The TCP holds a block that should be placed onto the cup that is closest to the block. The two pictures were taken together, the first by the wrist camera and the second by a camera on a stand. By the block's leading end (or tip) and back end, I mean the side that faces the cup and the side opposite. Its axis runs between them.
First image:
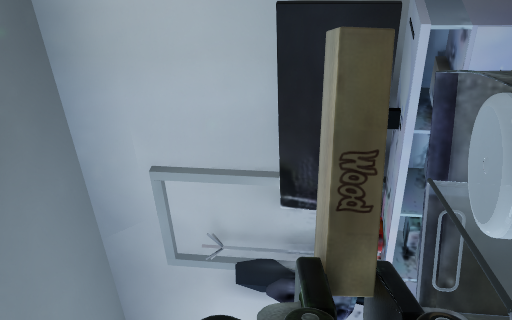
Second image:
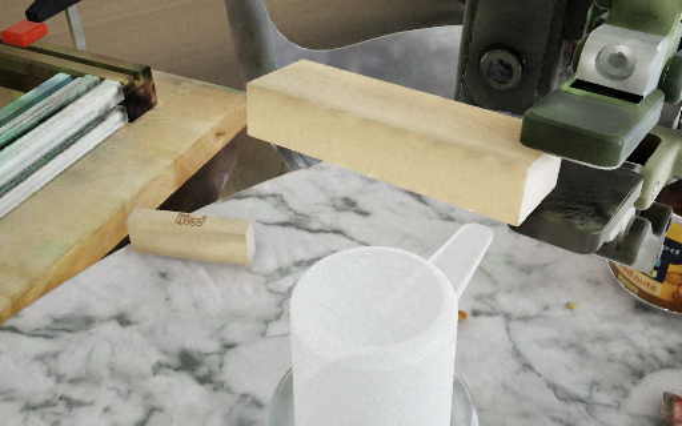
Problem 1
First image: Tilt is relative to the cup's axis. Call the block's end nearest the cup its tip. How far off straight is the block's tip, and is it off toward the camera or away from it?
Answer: 9°, away from the camera
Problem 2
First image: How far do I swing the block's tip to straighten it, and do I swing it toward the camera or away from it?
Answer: 9°, toward the camera
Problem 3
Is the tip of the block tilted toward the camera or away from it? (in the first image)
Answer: away
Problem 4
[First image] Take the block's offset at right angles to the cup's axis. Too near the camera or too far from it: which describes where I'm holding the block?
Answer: Too near the camera.
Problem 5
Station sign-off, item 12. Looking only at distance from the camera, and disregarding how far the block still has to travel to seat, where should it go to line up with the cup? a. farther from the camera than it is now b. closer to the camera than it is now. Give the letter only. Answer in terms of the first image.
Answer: a
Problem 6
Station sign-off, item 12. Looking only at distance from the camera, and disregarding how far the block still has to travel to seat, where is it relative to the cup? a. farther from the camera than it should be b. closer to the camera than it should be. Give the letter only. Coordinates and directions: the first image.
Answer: b
